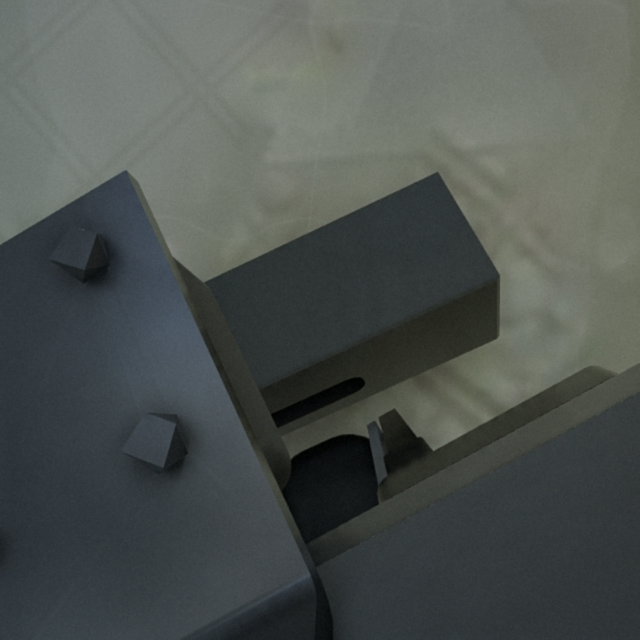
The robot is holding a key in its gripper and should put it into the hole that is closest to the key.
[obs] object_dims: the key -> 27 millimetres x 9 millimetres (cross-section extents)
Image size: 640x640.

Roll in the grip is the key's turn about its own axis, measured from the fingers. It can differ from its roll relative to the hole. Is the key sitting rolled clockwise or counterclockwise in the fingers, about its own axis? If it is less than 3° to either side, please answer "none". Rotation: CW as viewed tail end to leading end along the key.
Clockwise

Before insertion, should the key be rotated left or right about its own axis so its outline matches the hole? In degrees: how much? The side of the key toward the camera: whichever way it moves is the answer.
Left, 3°

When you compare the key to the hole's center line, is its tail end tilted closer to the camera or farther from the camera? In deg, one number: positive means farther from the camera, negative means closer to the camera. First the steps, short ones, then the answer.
If it were straight, the key would be seen about 73° from end-on
It's seen about 68° from end-on
Its tail end leans 73 - 68 = 5° closer to the camera, so its leading end points farther from the camera
Final answer: -5

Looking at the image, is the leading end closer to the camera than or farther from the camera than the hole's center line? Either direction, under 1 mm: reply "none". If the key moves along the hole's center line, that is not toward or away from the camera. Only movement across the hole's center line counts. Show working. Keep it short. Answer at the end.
Leading end at (319, 446), hole at (307, 406)
Gap along the axis ≈ 7.2 mm
Pushed straight in, it lands at (308, 418)
Its miss has a component of 11.4 px farther from the camera
Scale that way ≈ 1.5 px/mm
Offset = 11.4 / 1.5 = 7.6 mm
Final answer: Farther

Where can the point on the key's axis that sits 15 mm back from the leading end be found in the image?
(343, 507)

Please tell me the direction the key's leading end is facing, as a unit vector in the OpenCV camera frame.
[-0.35, -0.78, 0.52]

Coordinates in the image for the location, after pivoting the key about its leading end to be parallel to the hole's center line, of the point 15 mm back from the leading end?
(343, 508)

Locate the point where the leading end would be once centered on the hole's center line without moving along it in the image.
(318, 435)
